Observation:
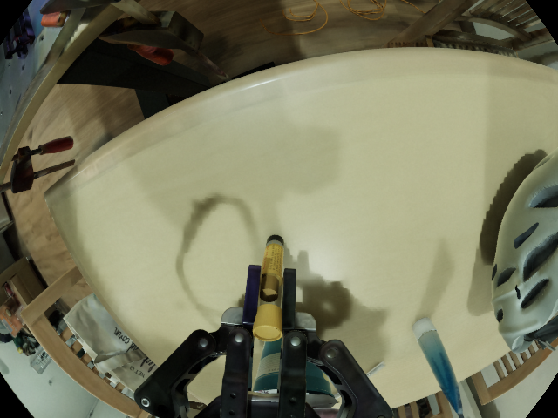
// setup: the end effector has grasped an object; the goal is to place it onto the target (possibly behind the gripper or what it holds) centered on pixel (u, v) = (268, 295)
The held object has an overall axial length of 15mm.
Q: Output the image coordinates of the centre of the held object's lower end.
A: (269, 312)
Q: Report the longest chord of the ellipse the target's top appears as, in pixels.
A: 19 px
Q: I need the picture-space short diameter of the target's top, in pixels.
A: 13 px
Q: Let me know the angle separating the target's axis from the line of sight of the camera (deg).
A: 44.4°
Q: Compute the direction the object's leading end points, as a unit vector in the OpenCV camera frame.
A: [0.03, -0.40, 0.92]
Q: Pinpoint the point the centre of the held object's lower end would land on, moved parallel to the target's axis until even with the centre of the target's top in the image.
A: (271, 296)
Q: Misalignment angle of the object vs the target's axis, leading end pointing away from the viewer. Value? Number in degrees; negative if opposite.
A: -1.7
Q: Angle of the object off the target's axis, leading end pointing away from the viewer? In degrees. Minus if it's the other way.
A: -1.7
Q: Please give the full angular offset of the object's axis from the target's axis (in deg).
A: 2.2°
